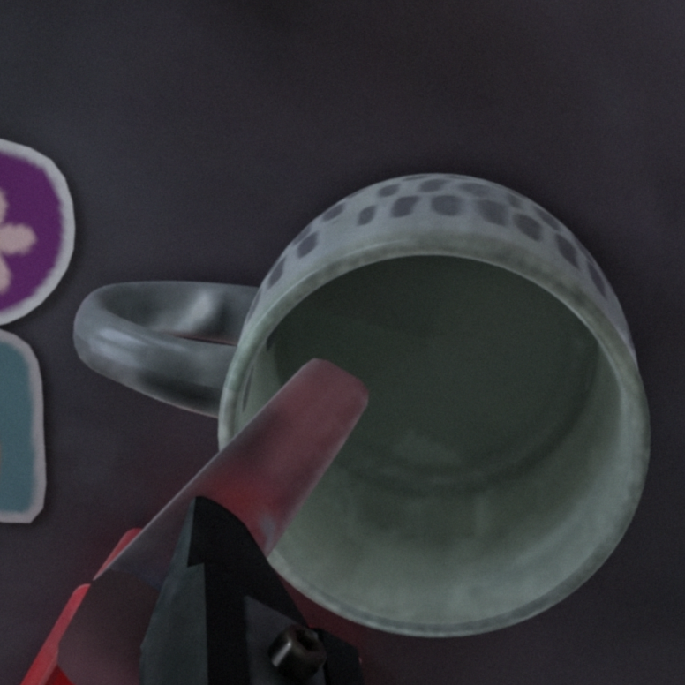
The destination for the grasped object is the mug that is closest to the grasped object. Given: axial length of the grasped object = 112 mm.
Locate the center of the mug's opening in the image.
(428, 446)
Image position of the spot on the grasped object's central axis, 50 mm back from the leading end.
(261, 481)
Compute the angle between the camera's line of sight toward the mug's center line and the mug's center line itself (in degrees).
21°
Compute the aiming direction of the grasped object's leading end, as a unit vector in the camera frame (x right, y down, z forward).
[0.26, -0.19, 0.95]
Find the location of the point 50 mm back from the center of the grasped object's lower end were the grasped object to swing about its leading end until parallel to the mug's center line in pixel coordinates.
(295, 505)
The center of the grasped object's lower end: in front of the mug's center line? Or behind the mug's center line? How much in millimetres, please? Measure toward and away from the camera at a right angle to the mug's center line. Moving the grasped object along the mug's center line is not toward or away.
in front, 16 mm
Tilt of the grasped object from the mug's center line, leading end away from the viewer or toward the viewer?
away
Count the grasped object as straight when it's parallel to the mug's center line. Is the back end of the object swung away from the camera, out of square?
No
